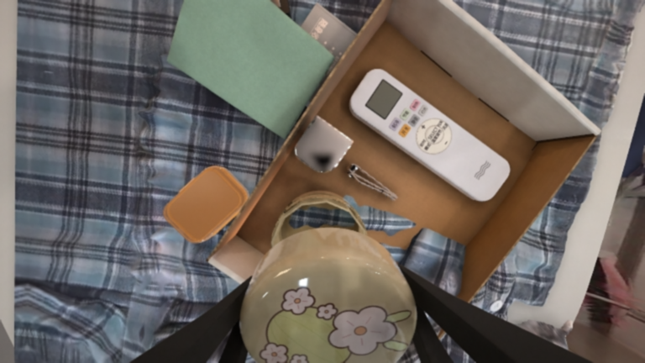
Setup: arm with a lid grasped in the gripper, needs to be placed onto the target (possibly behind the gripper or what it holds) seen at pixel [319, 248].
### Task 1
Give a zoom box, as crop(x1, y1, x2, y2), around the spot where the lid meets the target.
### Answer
crop(240, 113, 490, 363)
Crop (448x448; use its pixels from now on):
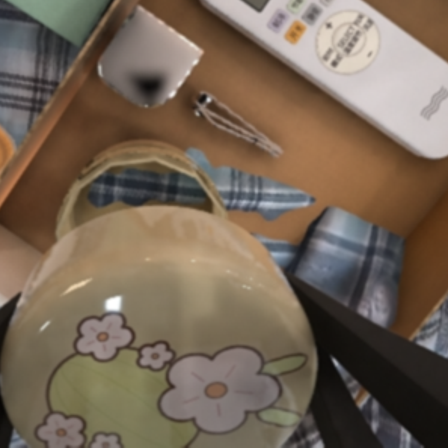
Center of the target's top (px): [143, 242]
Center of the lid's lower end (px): [156, 325]
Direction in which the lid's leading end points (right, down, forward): [-0.03, -0.29, 0.96]
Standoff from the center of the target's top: 0.041 m
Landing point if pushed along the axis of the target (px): [151, 255]

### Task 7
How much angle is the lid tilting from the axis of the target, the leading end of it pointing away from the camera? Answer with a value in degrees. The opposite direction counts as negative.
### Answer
-12

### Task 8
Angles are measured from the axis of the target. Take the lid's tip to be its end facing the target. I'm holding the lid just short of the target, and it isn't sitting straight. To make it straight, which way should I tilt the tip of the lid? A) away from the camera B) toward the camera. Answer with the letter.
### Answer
A

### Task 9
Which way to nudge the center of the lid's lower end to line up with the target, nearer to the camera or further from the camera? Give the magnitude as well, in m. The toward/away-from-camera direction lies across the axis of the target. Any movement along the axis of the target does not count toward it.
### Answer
Nearer, 0.005 m
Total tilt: 12 deg
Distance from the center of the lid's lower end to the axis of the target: 0.006 m
